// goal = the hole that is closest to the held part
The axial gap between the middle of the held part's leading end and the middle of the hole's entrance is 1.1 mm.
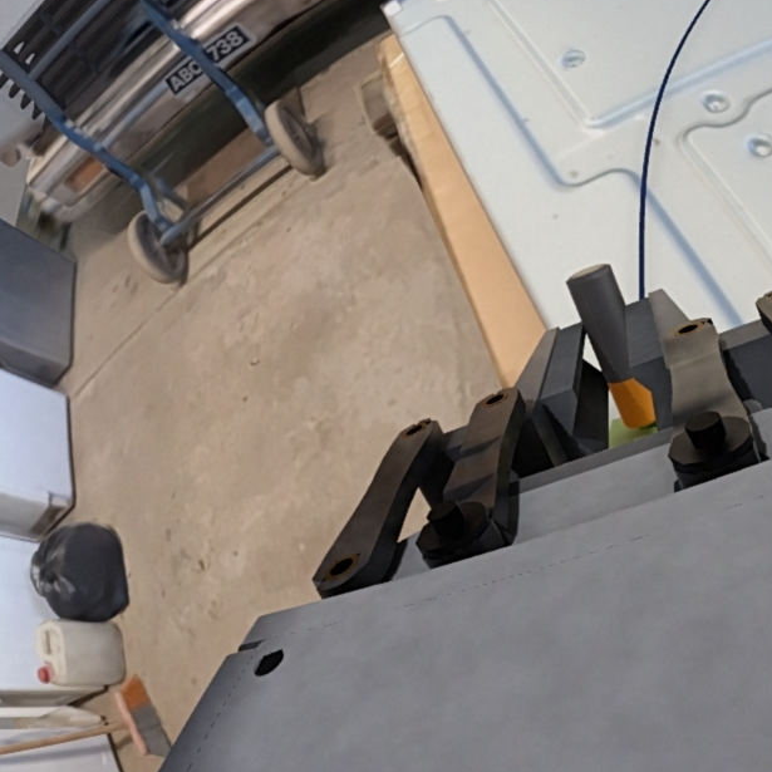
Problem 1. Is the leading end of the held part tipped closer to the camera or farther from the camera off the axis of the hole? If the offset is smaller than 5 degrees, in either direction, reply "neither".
Farther
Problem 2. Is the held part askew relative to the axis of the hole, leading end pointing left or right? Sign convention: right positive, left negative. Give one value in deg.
2
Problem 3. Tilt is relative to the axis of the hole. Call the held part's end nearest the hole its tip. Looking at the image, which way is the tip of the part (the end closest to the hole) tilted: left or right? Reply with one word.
right
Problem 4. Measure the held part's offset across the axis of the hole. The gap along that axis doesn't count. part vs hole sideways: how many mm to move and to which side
4.5 mm, right
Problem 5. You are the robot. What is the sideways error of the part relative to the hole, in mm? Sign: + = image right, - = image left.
-4.5 mm
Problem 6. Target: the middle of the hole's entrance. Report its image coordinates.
x=660, y=418
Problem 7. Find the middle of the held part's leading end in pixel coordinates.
x=646, y=421
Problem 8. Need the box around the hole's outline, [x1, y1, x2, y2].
[635, 408, 686, 429]
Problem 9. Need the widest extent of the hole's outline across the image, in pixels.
54
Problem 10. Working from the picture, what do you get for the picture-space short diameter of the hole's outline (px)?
13
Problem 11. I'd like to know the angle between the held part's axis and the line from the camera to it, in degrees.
67
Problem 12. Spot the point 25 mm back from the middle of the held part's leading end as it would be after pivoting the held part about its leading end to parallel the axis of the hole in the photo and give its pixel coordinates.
x=620, y=345
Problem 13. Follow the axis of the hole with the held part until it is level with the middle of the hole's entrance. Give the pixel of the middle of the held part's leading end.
x=647, y=424
